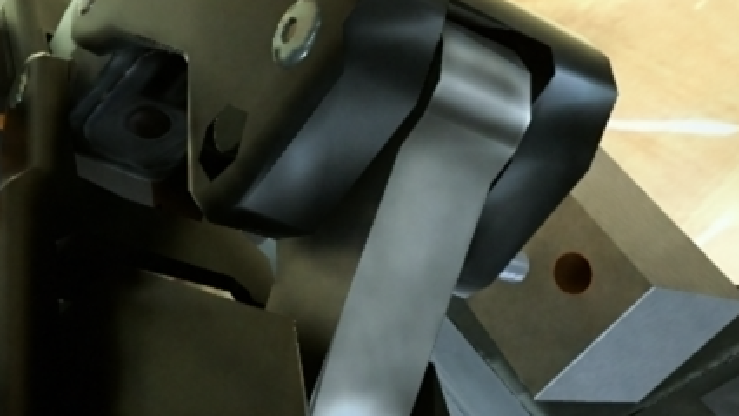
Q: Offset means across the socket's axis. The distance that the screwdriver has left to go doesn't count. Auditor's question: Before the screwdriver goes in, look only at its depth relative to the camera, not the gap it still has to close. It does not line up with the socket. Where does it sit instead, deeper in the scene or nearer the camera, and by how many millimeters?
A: Deeper in the scene, 2.1 mm
